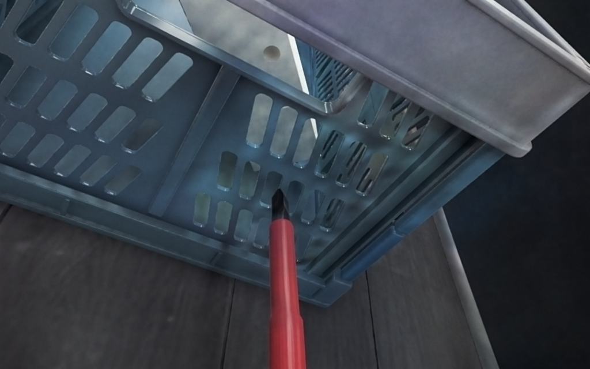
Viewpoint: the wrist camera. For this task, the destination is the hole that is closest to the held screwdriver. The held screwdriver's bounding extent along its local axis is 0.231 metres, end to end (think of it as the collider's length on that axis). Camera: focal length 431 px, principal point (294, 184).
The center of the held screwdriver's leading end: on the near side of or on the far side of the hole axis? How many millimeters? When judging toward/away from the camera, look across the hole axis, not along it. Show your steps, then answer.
Leading end at (279, 189), hole at (271, 54)
Gap along the axis ≈ 84.4 mm
Pushed straight in, it lands at (271, 58)
Its miss has a component of 4.3 px to the far side
Scale that way ≈ 1.96 px/mm
Offset = 4.3 / 1.96 = 2.2 mm
Answer: Far side, 2.2 mm
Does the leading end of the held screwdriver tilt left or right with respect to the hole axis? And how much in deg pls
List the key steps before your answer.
Leading end at (279, 189)
50 mm back along its center line: (285, 335)
If it were straight, that would be at (288, 334)
The difference has a component of 2.7 px left
At about 4.01 px/mm, that's 2.7 / 4.01 = 0.7 mm
Its tail end leans asin(0.7 / 50) = 1° that way, so its leading end points right
Answer: Right, 1 degree
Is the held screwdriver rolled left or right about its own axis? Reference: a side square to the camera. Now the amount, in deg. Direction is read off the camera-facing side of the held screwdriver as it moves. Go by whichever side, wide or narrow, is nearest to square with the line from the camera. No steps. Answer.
Left, 21 degrees
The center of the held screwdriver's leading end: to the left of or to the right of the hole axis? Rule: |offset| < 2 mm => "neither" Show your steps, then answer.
Leading end at (279, 189), hole at (271, 54)
Gap along the axis ≈ 84.4 mm
Pushed straight in, it lands at (271, 58)
Its miss has a component of 0.4 px left
Scale that way ≈ 2.16 px/mm
Offset = 0.4 / 2.16 = 0.2 mm
Answer: neither
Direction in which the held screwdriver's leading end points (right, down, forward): [-0.06, -0.72, 0.69]
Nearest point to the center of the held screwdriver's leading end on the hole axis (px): (279, 184)
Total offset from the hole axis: 2.2 mm
